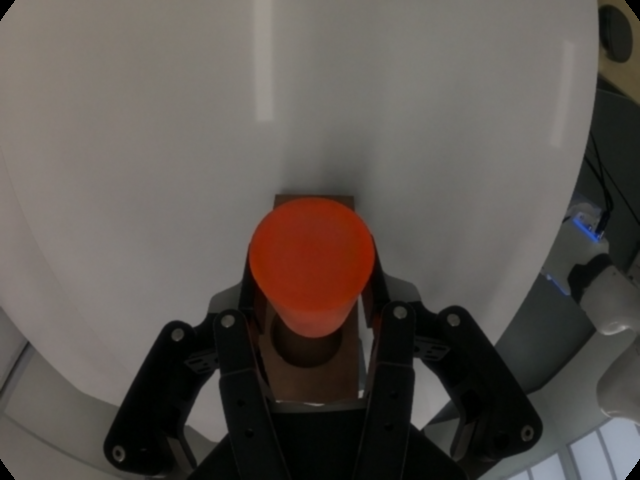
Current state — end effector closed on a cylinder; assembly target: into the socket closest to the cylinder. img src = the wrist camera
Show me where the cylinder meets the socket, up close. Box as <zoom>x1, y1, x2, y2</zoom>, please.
<zoom>230, 140, 480, 390</zoom>
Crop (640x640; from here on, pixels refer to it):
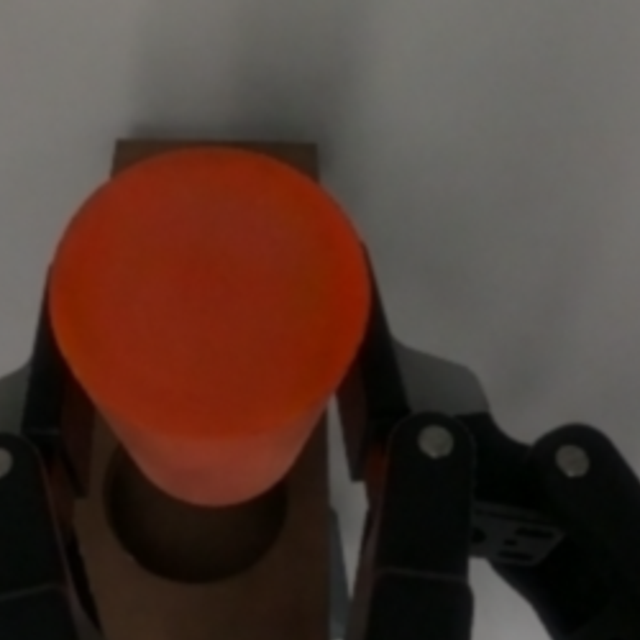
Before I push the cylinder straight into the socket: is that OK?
No. Swing the cylinder's tail end 4° up in the image, pivoting on its leading end. Move the cylinder 5 mm left and 18 mm down in the image. Then slide it straight in.
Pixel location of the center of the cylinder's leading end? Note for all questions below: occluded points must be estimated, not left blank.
x=214, y=415
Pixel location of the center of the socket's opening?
x=195, y=491
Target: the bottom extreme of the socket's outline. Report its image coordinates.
x=194, y=583
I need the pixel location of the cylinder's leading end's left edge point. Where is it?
x=123, y=413
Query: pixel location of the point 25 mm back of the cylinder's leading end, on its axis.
x=213, y=388
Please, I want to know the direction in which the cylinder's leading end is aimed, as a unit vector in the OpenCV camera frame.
[-0.01, 0.45, 0.89]
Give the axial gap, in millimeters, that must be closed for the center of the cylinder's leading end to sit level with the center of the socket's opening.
Can't tell exactly when looking along the axis: roughly 5 to 24 mm. A side view would settle it.
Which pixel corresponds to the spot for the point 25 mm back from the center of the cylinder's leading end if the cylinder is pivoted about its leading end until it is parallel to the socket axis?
x=211, y=380
